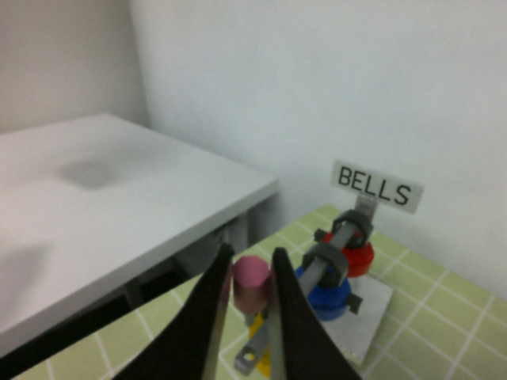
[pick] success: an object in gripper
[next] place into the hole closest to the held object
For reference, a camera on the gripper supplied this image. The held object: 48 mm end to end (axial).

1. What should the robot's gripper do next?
Swing the object's back end 7° away from the camera, pivoting on its bottom. Shift the object 0.0089 m toward the camera. Then guide it straight in.
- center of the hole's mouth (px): [249, 353]
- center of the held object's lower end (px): [249, 325]
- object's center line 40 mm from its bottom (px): [250, 281]
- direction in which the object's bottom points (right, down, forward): [-0.02, 0.77, 0.63]
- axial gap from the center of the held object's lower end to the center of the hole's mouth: 0.0091 m
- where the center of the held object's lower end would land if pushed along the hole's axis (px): [249, 336]
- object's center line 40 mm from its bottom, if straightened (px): [250, 271]
